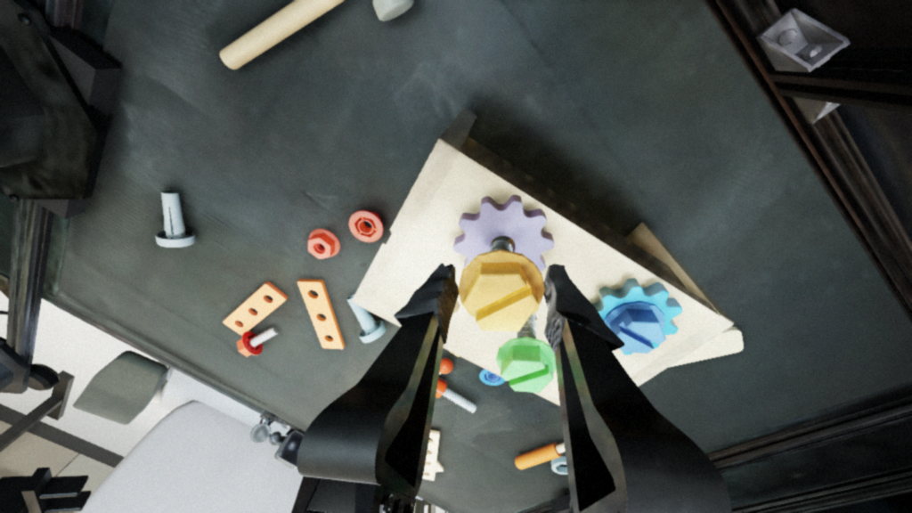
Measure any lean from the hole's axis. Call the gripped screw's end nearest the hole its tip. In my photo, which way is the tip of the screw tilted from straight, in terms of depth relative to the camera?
Away from the camera
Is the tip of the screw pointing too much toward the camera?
No
